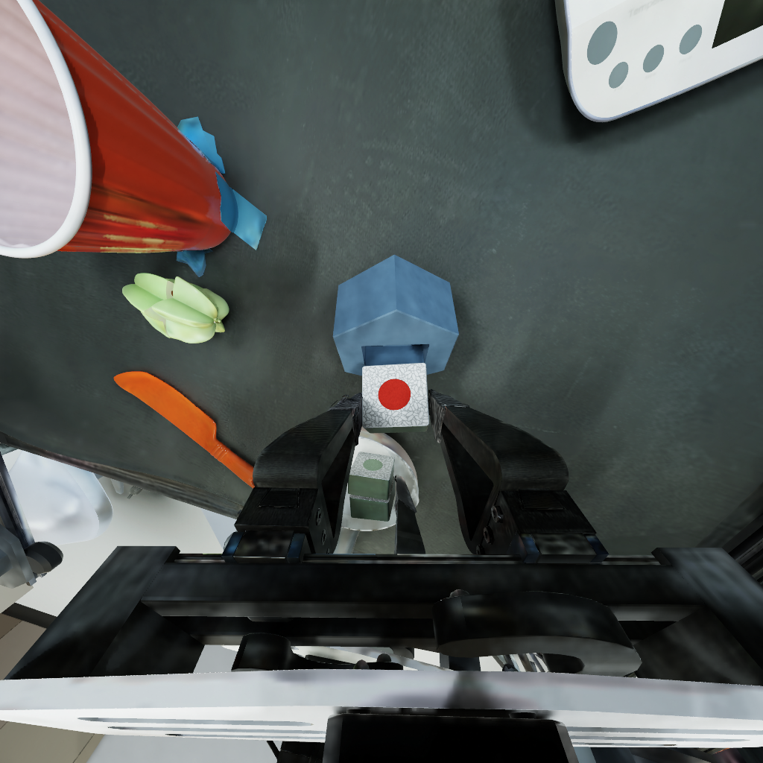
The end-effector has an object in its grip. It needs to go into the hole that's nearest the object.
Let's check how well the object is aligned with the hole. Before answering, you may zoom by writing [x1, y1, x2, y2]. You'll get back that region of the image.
[340, 320, 480, 460]
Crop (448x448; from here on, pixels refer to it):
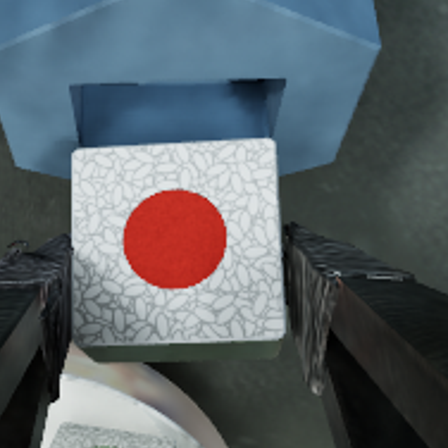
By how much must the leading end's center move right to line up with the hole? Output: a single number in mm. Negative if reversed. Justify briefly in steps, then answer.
Leading end at (175, 164), hole at (175, 116)
Gap along the axis ≈ 8.0 mm
Pushed straight in, it lands at (174, 130)
Its miss has a component of 1.4 px left
Scale that way ≈ 5.04 px/mm
Offset = 1.4 / 5.04 = 0.3 mm
So: 0.3
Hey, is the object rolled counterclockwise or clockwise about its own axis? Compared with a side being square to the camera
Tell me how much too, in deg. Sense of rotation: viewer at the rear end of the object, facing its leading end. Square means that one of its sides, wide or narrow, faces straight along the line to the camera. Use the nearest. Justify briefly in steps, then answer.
Across its leading end, its midline runs from (81, 169) to (273, 160)
Square to the camera, that would run from (80, 166) to (272, 162)
So it's rolled about 4° counterclockwise
So: Counterclockwise, 4 degrees
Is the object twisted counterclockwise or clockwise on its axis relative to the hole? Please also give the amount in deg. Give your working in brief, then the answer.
Across its leading end, its midline runs from (81, 169) to (273, 160)
Matched to the hole, that would run from (80, 165) to (272, 163)
So it's rolled about 5° counterclockwise
So: Counterclockwise, 5 degrees
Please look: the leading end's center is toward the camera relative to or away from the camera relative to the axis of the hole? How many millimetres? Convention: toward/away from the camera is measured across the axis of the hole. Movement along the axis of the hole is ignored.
Away, 5.2 mm
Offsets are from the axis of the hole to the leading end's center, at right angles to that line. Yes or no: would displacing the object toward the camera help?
Yes
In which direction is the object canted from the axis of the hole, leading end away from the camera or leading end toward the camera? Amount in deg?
Toward, 6 degrees
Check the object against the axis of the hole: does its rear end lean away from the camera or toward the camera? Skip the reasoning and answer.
Away
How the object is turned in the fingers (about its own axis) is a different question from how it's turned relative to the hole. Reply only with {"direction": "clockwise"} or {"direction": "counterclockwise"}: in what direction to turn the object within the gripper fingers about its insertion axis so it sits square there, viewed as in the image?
{"direction": "clockwise"}
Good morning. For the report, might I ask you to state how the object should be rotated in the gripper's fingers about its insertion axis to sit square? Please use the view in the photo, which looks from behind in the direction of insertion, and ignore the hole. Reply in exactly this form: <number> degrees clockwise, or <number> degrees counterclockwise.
6 degrees clockwise
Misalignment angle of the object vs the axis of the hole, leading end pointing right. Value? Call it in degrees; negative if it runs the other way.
1
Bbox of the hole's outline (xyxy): [67, 78, 287, 148]
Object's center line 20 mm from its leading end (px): (177, 262)
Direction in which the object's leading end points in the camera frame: [0.00, -0.94, 0.35]
